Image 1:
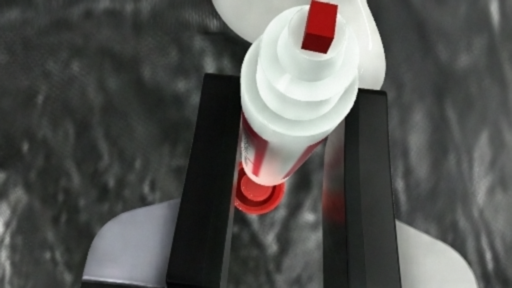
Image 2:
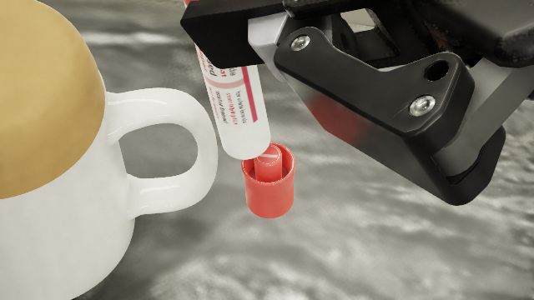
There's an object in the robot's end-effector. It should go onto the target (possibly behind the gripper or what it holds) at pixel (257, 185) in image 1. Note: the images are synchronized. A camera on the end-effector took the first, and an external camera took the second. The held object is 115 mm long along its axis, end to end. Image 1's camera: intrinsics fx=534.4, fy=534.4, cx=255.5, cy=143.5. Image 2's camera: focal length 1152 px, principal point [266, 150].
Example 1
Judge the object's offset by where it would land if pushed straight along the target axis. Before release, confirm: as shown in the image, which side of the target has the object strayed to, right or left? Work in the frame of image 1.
Right
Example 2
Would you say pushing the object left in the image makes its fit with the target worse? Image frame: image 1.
No
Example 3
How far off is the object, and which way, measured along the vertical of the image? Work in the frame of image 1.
8 mm toward the top
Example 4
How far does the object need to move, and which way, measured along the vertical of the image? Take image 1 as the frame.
8 mm toward the bottom
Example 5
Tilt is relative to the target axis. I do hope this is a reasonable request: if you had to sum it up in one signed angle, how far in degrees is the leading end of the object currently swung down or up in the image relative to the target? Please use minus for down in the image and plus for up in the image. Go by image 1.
-5°
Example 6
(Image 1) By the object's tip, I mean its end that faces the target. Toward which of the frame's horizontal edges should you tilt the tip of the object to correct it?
Toward the top edge
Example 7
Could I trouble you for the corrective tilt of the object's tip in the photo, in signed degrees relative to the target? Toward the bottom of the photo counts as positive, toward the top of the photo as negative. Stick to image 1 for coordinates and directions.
-5°
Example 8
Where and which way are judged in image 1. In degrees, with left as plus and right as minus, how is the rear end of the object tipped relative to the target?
+3°
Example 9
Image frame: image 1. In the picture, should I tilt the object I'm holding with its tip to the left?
Yes
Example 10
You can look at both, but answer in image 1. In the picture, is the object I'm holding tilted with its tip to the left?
No
